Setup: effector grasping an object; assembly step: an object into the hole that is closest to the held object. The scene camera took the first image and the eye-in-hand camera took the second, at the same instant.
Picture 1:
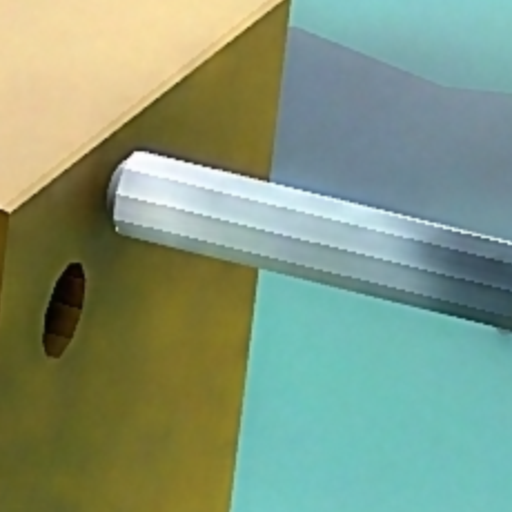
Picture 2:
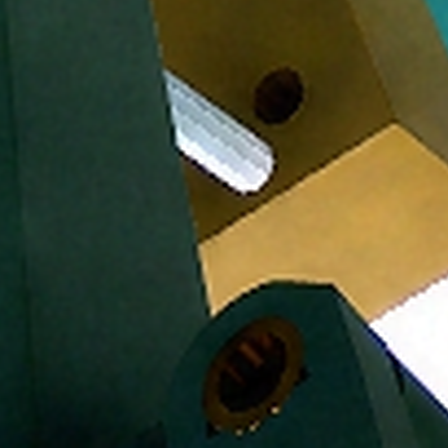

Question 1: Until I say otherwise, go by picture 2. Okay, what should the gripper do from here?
Move the object 7 mm toward the top of the picture and 4 mm away from the viewer. Then push it straight in.
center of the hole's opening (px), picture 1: (64, 311)
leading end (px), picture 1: (117, 189)
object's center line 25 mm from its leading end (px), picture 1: (481, 279)
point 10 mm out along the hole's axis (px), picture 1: (209, 349)
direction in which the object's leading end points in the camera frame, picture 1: [-0.93, -0.23, 0.29]
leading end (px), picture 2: (255, 169)
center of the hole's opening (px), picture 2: (277, 96)
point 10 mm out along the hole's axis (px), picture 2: (226, 56)
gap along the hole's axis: 1 mm
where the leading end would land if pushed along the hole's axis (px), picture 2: (260, 172)
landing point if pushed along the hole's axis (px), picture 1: (105, 186)
